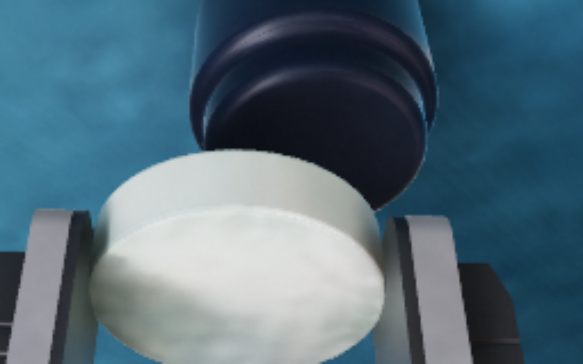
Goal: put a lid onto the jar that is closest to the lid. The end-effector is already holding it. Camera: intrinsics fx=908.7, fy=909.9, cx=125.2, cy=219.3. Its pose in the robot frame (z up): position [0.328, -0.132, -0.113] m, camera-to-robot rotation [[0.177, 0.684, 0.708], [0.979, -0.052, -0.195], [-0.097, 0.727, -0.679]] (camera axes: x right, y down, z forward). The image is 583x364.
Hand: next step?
Tilt the lid's back end 4 degrees toward the viewer, pivoting on its leading end. Shift the lid 12 mm to the right and 3 mm away from the viewer. Then push it straight on.
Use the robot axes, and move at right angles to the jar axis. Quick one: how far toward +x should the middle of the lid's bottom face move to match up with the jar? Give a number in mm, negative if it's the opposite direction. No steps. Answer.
3
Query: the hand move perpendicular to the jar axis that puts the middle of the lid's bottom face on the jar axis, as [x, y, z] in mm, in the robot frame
[3.0, 11.8, 0.0]
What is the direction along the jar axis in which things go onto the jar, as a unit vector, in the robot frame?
[0.00, 0.00, -1.00]
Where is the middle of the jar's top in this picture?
[313, 157]
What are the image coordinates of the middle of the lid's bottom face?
[234, 244]
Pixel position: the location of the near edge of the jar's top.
[315, 68]
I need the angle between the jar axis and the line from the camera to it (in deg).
43 degrees
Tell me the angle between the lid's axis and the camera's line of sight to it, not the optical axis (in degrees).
53 degrees
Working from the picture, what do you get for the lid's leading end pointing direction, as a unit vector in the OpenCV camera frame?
[0.08, -0.78, 0.62]
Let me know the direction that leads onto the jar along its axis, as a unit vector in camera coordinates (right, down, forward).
[0.10, -0.73, 0.68]
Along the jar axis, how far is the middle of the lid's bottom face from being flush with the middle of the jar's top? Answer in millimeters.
20 mm
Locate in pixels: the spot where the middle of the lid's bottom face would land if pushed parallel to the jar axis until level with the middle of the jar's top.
[236, 148]
